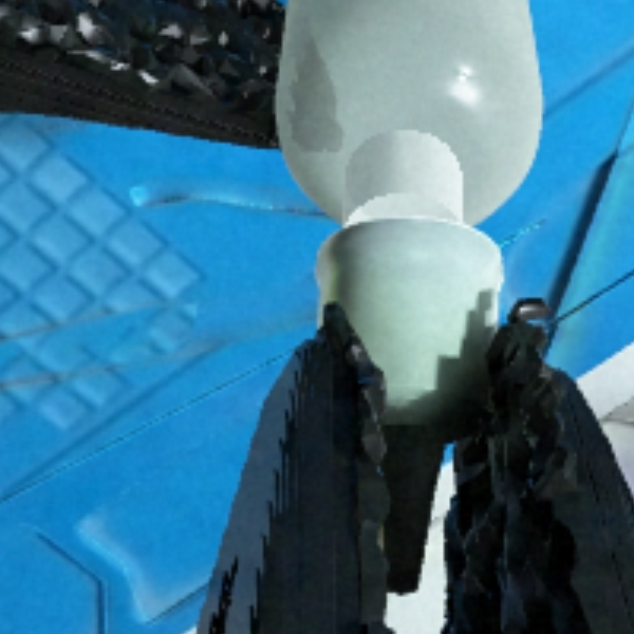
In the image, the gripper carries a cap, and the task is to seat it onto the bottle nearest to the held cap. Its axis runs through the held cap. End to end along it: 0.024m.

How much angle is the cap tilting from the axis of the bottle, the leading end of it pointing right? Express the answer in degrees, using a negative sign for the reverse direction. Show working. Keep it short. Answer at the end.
Leading end at (409, 259)
20 mm back along its center line: (404, 529)
If it were straight, that would be at (411, 460)
The difference has a component of 7.0 px left
At about 14.56 px/mm, that's 7.0 / 14.56 = 0.5 mm
Its tail end leans asin(0.5 / 20) = 1° that way, so its leading end points right
So: +1
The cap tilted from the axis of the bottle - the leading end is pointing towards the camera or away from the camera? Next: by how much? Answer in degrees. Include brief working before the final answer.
If it were straight, the cap would be seen about 40° from end-on
It's seen about 65° from end-on
Its tail end leans 65 - 40 = 25° away from the camera, so its leading end points towards the camera
So: 25 degrees towards
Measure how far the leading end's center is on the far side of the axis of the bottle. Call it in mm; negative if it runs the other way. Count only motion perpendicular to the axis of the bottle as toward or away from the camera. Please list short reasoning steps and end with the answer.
Leading end at (409, 259), bottle at (402, 243)
Gap along the axis ≈ 10.6 mm
Pushed straight on, it lands at (408, 176)
Its miss has a component of 66.5 px towards the camera
Scale that way ≈ 9.44 px/mm
Offset = 66.5 / 9.44 = 7.0 mm
So: -7.0
